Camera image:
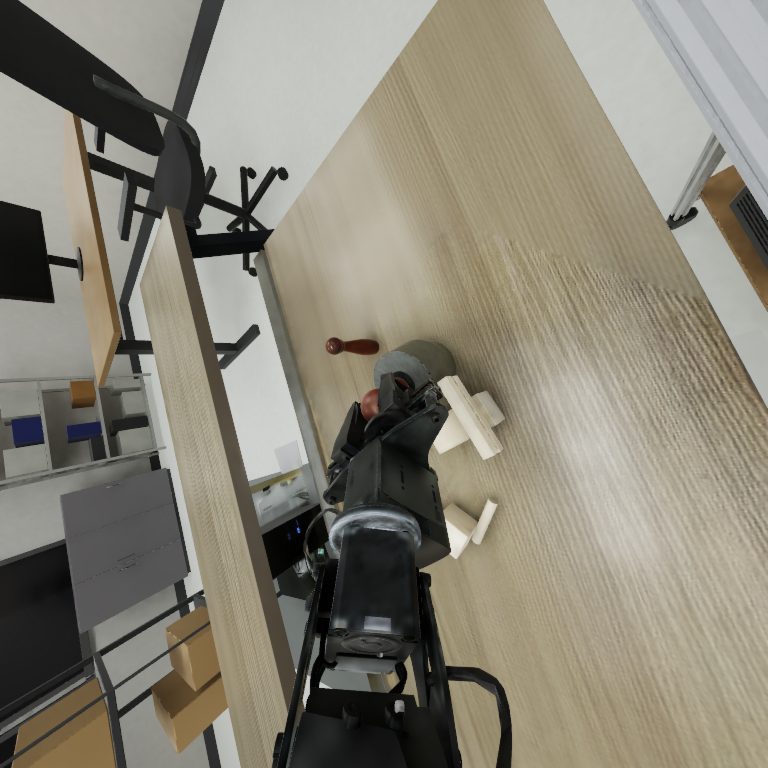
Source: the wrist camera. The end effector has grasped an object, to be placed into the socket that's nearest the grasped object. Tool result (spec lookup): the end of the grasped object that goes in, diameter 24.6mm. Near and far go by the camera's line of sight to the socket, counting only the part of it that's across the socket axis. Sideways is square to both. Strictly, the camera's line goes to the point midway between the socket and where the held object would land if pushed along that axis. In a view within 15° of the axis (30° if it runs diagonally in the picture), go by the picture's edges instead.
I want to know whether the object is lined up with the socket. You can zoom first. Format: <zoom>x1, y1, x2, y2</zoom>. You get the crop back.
<zoom>330, 340, 450, 460</zoom>
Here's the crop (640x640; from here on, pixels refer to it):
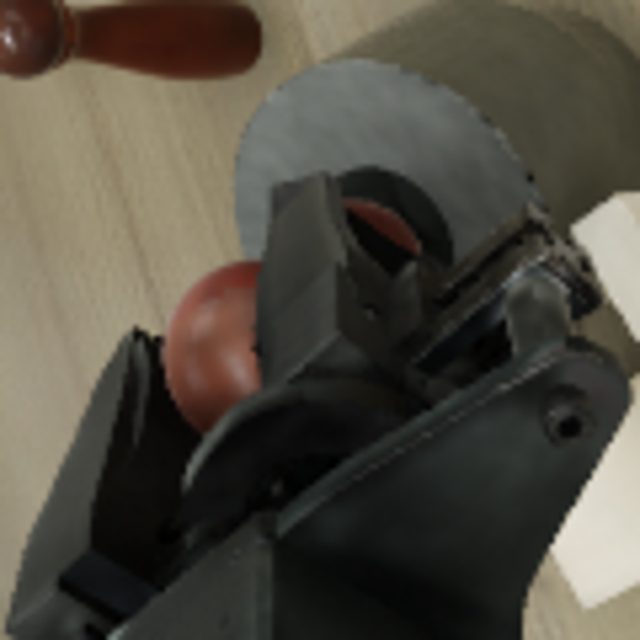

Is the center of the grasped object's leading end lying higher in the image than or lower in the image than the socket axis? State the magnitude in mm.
1 mm lower

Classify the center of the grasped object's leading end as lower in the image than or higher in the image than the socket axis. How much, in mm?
1 mm lower

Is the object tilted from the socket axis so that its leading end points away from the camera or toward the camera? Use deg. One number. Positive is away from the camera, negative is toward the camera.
17.9
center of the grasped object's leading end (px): (360, 264)
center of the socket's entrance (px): (383, 240)
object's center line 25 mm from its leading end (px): (313, 309)
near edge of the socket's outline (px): (433, 201)
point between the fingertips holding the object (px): (263, 302)
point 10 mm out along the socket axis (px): (353, 264)
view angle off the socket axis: 39.6 degrees
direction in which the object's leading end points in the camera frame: [0.33, -0.25, 0.91]
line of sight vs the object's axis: 23.1 degrees
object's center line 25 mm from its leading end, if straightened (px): (277, 330)
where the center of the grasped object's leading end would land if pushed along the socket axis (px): (381, 248)
